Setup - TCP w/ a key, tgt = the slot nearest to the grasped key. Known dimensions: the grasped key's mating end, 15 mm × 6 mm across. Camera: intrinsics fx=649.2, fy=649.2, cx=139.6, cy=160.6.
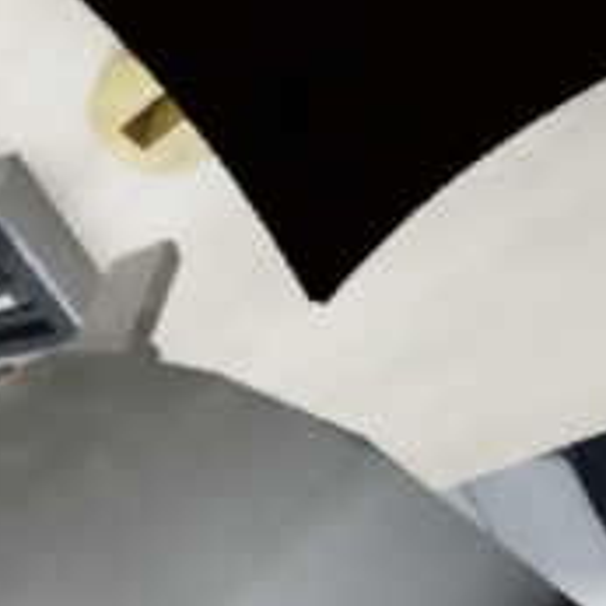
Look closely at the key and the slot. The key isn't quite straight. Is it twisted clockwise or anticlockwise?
clockwise
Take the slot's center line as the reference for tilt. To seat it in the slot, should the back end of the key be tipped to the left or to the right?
right
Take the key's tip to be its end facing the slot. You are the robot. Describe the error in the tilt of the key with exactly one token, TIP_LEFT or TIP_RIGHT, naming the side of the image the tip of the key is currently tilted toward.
TIP_RIGHT
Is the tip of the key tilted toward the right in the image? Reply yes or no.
yes
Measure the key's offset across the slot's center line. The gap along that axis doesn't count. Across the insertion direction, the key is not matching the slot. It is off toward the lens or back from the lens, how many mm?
Toward the lens, 1.6 mm.
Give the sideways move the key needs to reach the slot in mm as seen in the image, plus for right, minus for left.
-3.2 mm
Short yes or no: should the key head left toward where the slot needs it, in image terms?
Yes
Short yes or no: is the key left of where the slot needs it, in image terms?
No
